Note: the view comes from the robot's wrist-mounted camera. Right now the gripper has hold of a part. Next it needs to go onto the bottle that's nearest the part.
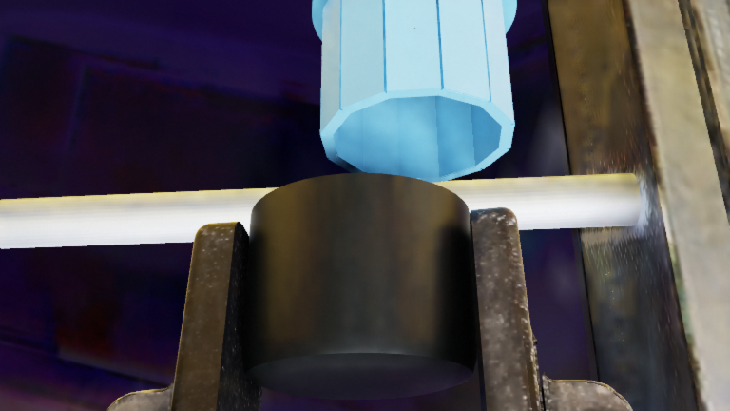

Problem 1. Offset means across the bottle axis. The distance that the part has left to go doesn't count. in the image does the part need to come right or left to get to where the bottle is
right
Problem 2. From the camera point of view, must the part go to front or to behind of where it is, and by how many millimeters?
To front, 10.1 mm
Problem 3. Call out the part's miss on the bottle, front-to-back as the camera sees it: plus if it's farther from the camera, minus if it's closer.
+10.1 mm
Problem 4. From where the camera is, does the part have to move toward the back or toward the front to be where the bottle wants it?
front
